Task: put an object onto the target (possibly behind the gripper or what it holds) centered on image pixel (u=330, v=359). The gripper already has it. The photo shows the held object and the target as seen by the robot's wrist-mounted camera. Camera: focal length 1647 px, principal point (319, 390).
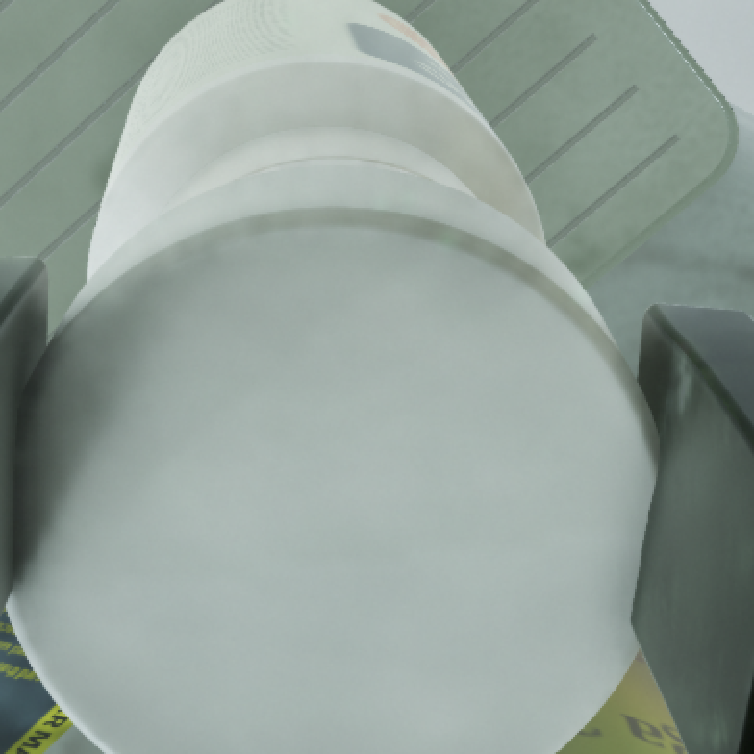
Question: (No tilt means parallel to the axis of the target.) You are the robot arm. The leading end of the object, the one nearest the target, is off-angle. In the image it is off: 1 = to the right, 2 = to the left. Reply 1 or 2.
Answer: 1
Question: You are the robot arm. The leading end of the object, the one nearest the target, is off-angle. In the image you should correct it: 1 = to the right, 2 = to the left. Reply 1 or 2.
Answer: 2
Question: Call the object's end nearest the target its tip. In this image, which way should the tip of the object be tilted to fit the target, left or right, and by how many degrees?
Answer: Left, 3 degrees
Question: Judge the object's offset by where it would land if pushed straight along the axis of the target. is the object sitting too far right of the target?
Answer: no
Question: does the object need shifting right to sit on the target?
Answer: yes
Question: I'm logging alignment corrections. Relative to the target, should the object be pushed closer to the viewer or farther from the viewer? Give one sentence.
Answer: It should be pushed farther from the viewer.
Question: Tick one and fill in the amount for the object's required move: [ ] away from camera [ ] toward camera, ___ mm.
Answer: Away from camera, 4.4 mm
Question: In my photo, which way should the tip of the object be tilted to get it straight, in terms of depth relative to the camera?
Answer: Toward the camera
